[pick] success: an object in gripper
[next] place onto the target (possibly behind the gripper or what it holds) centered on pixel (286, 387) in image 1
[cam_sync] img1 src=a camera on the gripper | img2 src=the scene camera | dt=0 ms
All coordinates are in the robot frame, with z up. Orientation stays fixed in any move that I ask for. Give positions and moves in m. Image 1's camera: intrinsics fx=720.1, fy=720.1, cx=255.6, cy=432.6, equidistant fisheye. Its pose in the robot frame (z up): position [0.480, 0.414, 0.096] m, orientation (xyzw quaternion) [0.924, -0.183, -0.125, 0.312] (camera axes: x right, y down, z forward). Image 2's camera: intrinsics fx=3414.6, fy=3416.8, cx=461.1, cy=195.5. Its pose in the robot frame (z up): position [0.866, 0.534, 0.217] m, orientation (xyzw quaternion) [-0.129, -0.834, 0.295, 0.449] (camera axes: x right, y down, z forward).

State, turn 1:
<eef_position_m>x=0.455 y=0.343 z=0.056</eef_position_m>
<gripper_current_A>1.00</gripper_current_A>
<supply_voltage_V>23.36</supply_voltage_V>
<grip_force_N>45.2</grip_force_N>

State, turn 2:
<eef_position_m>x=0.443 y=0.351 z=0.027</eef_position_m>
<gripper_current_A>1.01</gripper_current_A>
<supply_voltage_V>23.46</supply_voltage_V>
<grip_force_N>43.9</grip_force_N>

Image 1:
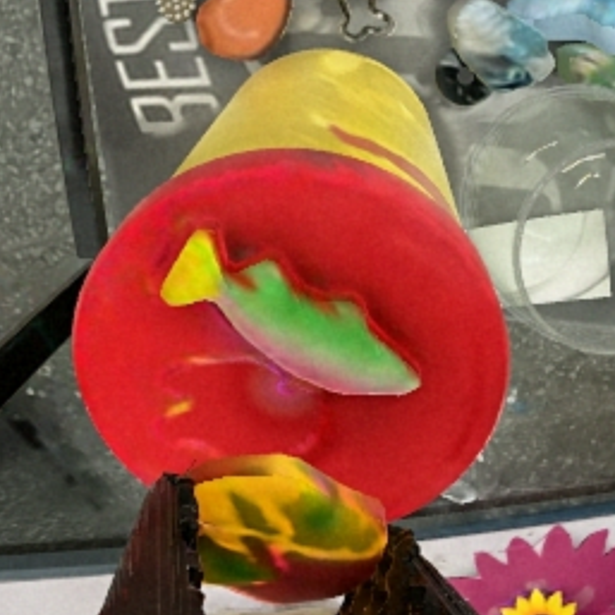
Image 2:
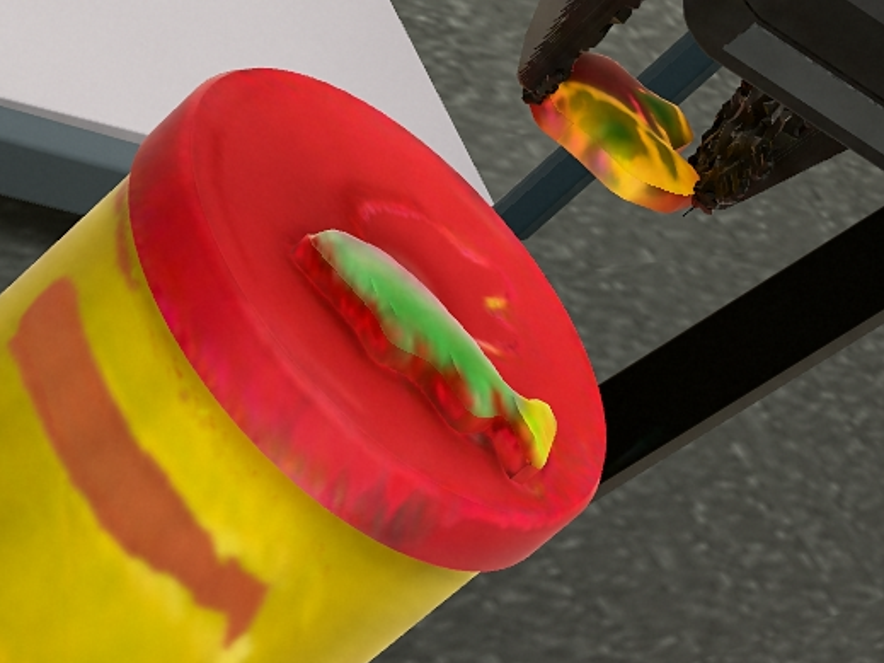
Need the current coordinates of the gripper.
x=0.443 y=0.351 z=0.027
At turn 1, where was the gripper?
x=0.455 y=0.343 z=0.056
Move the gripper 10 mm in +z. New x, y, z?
x=0.443 y=0.351 z=0.037
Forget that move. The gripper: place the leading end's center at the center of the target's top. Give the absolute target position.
x=0.438 y=0.345 z=-0.017
